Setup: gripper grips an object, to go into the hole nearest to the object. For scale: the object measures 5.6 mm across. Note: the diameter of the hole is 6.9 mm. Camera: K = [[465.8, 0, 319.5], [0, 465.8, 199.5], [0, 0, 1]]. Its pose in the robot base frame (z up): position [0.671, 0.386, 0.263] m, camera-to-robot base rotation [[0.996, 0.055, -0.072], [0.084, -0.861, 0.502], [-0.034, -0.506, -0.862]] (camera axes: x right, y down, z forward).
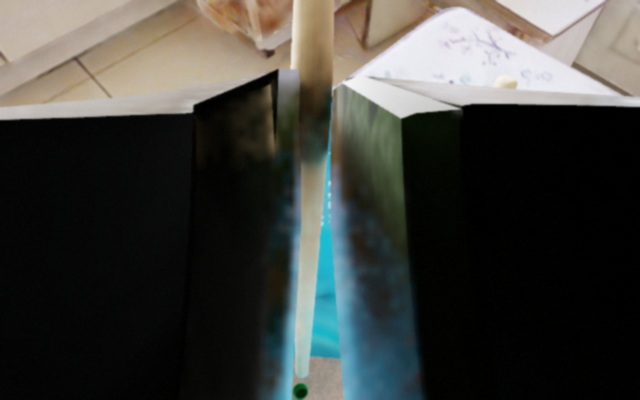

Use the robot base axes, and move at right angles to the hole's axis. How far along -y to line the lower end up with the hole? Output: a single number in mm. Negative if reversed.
+4.0
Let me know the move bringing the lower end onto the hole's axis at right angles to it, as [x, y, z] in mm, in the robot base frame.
[-2.4, -4.0, 0.0]
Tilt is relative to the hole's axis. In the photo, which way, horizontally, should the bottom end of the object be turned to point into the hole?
Right
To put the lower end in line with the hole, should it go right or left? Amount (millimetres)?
Left, 2.7 mm
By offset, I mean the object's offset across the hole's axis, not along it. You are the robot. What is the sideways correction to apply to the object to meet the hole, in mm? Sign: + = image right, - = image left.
-2.7 mm
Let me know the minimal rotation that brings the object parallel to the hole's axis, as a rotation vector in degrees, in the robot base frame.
[1, -4, 0]
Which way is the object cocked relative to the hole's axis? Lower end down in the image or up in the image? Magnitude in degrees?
Down, 1.1 degrees
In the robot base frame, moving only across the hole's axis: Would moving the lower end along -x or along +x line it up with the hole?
-x
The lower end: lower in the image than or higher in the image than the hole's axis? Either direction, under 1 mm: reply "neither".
Higher
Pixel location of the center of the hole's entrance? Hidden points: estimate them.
[300, 391]
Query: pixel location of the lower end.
[302, 372]
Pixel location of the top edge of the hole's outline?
[300, 383]
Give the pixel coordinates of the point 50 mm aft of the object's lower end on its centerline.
[303, 342]
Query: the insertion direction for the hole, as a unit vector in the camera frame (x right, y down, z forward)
[0.03, 0.51, 0.86]
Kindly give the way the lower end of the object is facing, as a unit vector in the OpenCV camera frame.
[-0.04, 0.52, 0.85]
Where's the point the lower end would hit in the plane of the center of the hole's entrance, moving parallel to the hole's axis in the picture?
[305, 383]
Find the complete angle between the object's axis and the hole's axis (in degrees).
4.4 degrees
